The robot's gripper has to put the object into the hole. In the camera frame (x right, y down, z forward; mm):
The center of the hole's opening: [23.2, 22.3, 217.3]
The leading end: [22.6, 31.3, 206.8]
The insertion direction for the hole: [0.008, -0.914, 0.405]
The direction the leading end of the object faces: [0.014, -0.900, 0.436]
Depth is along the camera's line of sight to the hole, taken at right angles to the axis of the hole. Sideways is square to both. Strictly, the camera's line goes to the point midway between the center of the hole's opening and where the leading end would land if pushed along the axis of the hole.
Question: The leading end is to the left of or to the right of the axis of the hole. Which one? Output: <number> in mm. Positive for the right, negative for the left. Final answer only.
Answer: 0.2

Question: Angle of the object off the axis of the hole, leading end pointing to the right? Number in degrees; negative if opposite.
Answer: 0

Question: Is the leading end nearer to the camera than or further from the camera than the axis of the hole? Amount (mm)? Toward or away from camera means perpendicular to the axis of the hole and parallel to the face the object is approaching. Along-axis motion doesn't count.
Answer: nearer, 6.0 mm

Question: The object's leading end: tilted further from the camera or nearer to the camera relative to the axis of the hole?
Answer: further
